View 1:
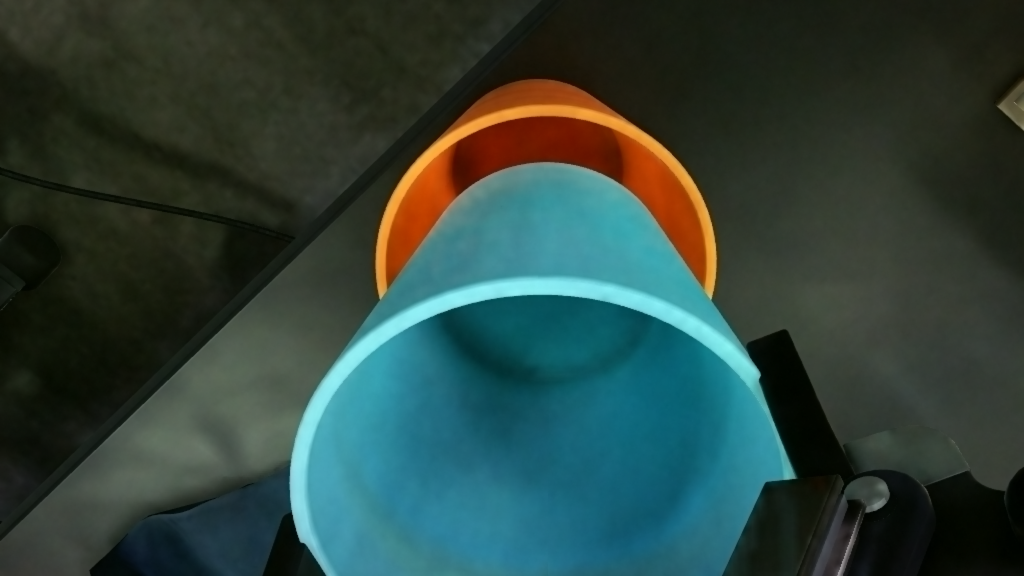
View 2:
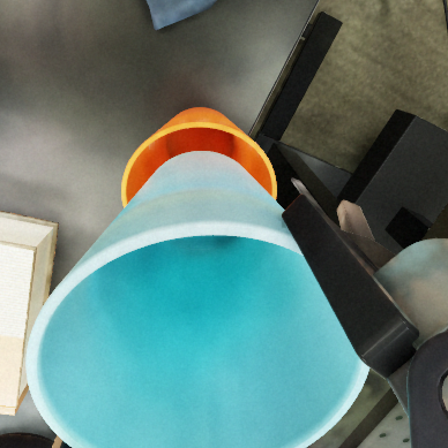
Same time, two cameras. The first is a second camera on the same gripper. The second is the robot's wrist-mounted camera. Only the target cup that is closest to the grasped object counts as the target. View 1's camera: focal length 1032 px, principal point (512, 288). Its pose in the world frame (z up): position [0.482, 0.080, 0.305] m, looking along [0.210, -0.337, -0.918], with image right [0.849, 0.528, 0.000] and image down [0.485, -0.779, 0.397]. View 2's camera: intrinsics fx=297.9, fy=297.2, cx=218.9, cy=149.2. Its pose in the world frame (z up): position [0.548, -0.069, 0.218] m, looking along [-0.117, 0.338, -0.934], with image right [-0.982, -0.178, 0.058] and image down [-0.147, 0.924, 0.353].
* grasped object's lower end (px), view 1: (546, 276)
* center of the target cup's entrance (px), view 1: (546, 273)
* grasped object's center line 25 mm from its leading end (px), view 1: (545, 328)
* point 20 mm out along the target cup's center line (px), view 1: (549, 309)
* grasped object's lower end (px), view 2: (201, 203)
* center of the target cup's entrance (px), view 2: (200, 196)
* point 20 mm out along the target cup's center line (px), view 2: (200, 219)
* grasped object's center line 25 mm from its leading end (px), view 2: (202, 231)
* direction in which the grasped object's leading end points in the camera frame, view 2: [-0.08, -0.30, 0.95]
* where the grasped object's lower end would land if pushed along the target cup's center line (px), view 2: (201, 198)
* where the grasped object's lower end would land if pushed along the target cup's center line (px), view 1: (546, 269)

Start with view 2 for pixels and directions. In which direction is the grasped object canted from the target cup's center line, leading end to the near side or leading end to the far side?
far side

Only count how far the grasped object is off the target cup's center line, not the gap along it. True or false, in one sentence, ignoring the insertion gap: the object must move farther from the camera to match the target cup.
False, it must not move farther from the camera.

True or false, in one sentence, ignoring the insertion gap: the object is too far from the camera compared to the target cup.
True, it is too far from the camera.

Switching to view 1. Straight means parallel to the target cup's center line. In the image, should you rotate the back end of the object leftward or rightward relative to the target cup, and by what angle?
Rightward, 2°

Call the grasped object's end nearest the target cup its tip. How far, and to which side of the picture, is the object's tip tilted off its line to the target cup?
2° to the right
